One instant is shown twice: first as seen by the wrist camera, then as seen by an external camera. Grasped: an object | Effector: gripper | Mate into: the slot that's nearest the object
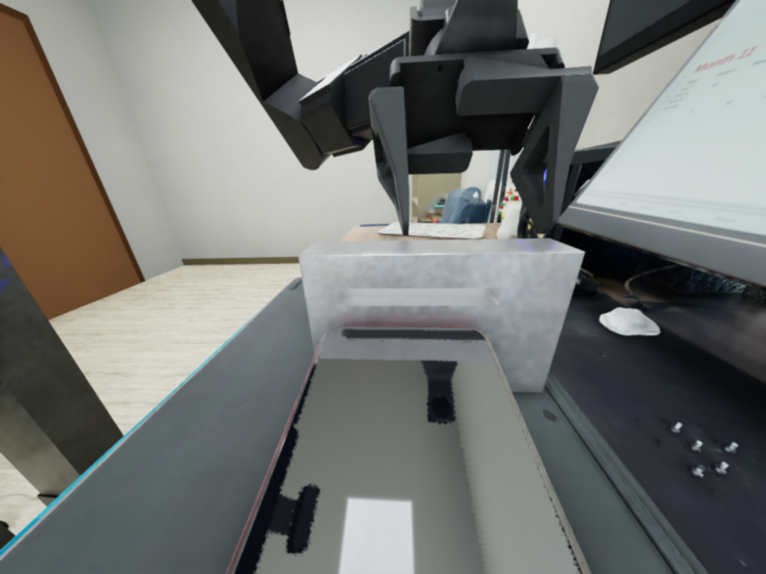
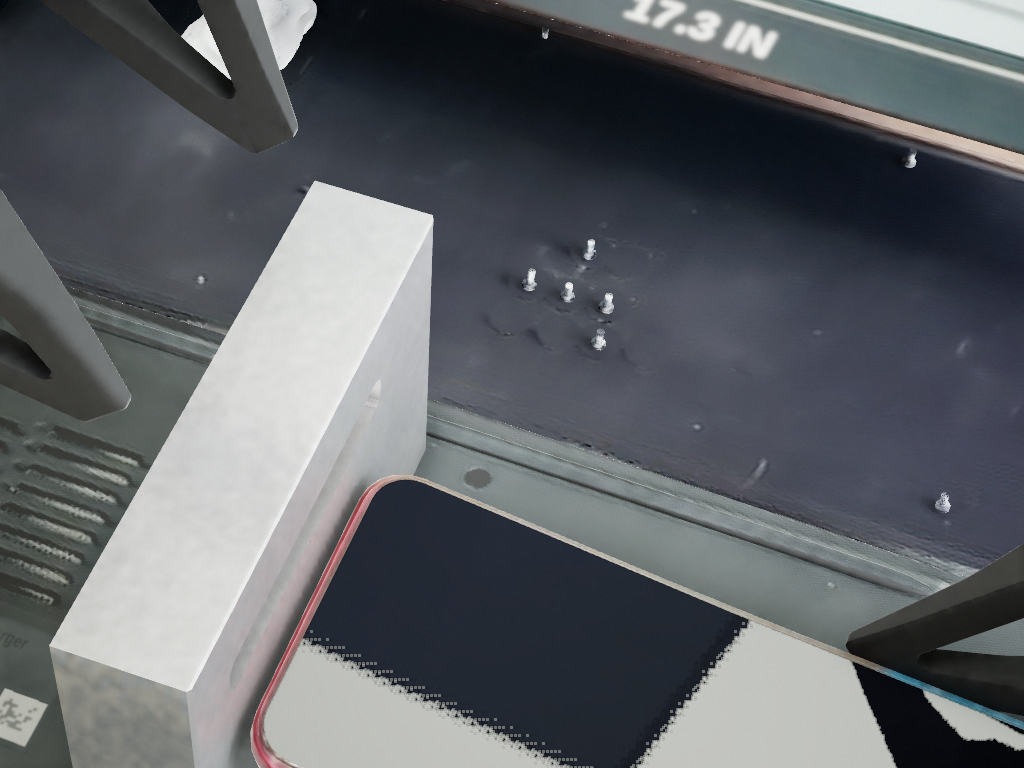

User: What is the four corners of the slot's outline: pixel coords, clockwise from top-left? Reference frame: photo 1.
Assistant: (335, 288), (503, 287), (500, 305), (337, 305)

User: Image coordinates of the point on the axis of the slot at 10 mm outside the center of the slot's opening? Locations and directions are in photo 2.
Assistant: (354, 543)

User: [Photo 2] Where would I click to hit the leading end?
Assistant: (307, 604)

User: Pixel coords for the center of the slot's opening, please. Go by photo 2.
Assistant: (308, 528)

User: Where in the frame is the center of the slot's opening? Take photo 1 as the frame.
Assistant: (417, 297)

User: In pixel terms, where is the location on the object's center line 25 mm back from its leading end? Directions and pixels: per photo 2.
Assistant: (419, 649)

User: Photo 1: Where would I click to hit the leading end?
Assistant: (403, 329)

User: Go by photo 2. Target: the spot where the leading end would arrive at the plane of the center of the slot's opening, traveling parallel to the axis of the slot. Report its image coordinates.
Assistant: (297, 601)

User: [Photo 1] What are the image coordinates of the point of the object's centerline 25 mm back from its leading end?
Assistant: (405, 368)

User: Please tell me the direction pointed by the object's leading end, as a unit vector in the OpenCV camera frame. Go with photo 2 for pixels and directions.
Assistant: [-0.93, -0.36, 0.07]

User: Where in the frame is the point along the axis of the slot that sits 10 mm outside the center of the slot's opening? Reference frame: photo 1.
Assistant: (419, 306)

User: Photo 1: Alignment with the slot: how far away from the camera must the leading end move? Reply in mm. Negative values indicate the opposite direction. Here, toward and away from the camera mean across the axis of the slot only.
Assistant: -16

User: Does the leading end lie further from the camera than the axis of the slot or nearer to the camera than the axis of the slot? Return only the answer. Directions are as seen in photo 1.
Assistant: Further

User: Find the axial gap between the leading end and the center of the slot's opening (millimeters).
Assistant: 2

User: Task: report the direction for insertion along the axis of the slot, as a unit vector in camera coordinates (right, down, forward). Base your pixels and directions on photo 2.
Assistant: [-0.94, -0.29, 0.17]

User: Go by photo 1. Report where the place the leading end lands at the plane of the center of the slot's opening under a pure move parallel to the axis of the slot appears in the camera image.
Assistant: (403, 326)

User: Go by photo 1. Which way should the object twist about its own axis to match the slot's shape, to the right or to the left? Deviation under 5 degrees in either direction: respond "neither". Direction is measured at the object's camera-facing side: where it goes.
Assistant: neither

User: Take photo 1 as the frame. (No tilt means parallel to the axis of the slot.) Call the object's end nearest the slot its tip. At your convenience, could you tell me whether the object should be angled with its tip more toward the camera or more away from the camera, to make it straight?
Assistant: Away
